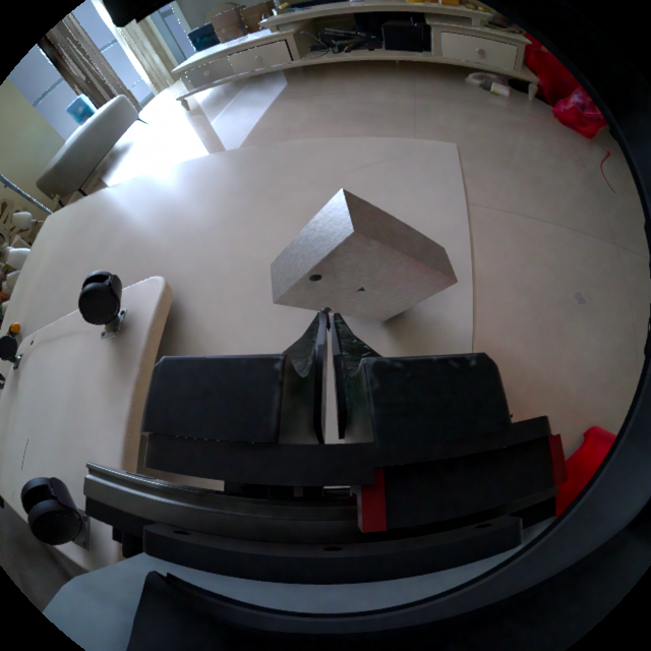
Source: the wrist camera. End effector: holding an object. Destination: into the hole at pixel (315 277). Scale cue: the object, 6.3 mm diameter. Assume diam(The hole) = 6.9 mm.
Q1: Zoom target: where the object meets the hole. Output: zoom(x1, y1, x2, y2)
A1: zoom(270, 240, 380, 350)
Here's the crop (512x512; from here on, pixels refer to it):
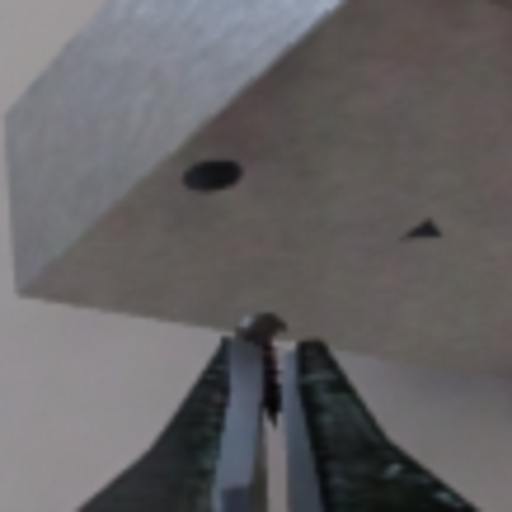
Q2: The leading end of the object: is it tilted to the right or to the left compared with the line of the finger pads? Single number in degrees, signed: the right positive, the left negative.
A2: -8
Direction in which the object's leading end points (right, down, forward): [-0.16, -0.98, 0.14]
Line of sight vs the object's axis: 78 deg
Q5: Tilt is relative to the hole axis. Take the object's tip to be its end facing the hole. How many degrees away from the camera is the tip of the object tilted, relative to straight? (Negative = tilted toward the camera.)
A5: -12°
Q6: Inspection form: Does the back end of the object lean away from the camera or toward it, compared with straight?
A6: The back end leans 12° away from the camera.
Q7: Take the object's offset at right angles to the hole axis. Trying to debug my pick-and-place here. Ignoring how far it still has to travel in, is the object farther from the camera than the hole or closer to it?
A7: Farther
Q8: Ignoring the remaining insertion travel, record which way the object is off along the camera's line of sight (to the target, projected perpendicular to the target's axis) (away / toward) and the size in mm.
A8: Away, 12 mm
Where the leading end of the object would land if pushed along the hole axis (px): (242, 221)
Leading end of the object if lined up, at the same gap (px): (227, 277)
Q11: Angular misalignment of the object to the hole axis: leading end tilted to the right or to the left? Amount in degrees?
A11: 0 deg
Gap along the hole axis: 13 mm
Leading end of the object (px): (257, 317)
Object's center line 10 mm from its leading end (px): (271, 403)
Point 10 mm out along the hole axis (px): (224, 255)
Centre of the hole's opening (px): (212, 176)
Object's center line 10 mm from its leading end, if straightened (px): (270, 398)
